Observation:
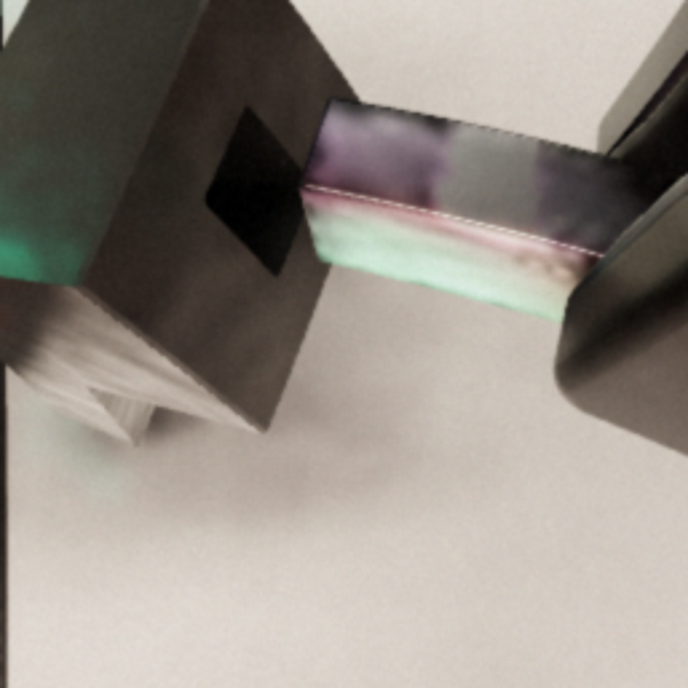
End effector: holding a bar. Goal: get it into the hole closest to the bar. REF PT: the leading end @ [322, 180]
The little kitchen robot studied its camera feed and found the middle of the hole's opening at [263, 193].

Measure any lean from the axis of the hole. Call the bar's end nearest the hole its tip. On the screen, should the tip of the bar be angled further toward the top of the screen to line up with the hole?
No
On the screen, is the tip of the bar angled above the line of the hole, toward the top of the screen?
Yes
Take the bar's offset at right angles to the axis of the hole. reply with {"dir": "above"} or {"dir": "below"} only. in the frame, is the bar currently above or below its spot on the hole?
{"dir": "above"}
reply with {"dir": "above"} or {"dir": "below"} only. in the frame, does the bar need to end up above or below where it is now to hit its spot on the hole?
{"dir": "below"}
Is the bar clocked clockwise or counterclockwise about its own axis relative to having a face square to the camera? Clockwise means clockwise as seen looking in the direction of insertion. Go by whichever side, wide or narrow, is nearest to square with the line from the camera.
Clockwise
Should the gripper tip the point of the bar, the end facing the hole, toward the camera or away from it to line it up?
Away from it
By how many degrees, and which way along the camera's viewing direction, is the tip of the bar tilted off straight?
17° toward the camera
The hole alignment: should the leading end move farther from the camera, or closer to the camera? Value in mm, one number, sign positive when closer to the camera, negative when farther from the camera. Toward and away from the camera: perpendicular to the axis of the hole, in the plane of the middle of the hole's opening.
-4
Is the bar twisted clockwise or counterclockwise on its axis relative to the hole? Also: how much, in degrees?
1° clockwise
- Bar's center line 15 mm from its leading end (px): [502, 221]
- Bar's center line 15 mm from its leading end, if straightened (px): [492, 193]
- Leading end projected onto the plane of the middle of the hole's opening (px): [238, 176]
